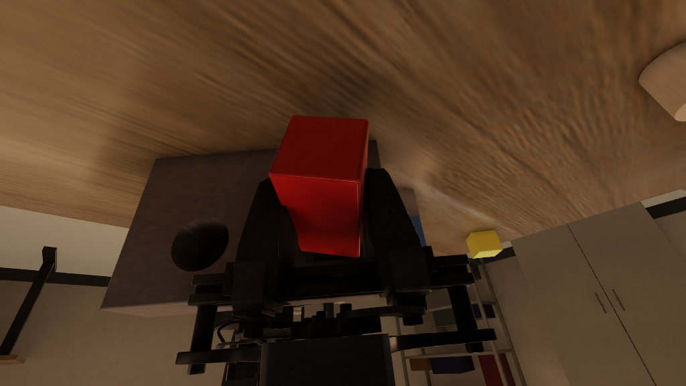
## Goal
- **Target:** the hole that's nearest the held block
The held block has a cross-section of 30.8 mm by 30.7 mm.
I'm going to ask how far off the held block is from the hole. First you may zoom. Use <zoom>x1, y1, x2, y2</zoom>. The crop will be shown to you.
<zoom>250, 110, 420, 280</zoom>
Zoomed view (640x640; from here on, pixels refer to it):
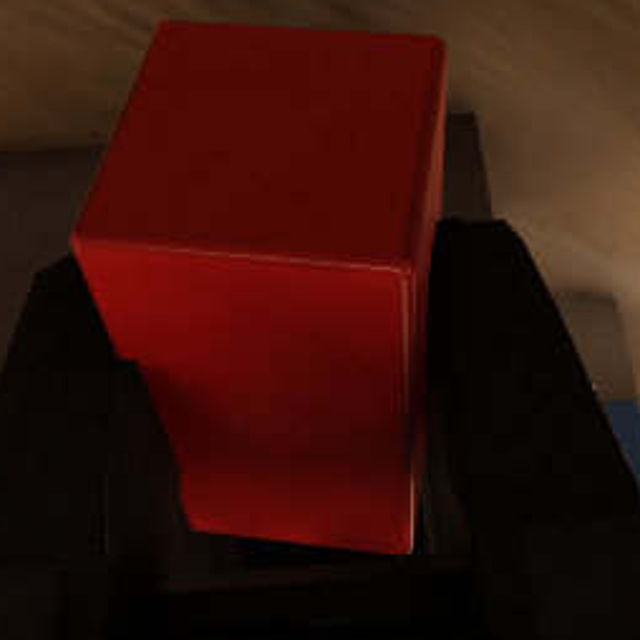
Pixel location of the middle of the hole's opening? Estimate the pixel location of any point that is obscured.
[318, 458]
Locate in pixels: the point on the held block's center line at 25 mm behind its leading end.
[302, 346]
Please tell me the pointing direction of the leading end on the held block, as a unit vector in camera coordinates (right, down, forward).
[0.05, 0.59, 0.81]
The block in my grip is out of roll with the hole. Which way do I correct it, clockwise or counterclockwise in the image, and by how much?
Counterclockwise, by 12.1°.
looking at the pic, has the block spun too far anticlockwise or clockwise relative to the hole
clockwise
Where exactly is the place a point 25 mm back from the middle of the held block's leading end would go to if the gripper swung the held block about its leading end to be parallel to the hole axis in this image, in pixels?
[301, 363]
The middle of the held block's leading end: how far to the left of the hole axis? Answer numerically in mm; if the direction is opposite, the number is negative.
0
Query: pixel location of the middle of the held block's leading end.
[317, 445]
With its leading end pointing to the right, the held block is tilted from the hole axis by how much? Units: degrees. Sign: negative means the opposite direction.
-1.3
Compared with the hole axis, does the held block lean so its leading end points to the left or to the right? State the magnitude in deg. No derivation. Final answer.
1.3° left
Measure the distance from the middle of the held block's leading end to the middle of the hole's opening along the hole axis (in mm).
6
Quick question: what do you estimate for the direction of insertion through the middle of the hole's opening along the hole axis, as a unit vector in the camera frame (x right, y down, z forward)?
[0.05, 0.51, 0.86]
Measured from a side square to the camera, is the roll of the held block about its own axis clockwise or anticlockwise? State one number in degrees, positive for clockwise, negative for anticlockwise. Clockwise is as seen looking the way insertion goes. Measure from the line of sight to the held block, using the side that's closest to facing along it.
17.3
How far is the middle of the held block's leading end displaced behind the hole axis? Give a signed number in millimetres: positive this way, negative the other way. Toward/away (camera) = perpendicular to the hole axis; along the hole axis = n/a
-1
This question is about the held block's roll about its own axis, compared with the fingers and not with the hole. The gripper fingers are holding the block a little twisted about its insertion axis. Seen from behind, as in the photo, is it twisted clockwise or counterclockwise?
Clockwise
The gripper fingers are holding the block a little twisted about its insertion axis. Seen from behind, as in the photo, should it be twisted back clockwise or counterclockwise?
Counterclockwise
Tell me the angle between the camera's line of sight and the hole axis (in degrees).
23.0
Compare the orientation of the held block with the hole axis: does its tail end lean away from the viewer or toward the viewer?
away
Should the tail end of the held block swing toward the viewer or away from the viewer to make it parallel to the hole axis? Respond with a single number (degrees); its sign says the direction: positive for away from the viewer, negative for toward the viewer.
-5.4
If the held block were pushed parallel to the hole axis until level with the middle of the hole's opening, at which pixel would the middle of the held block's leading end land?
[320, 461]
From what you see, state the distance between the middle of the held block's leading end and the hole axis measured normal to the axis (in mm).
1
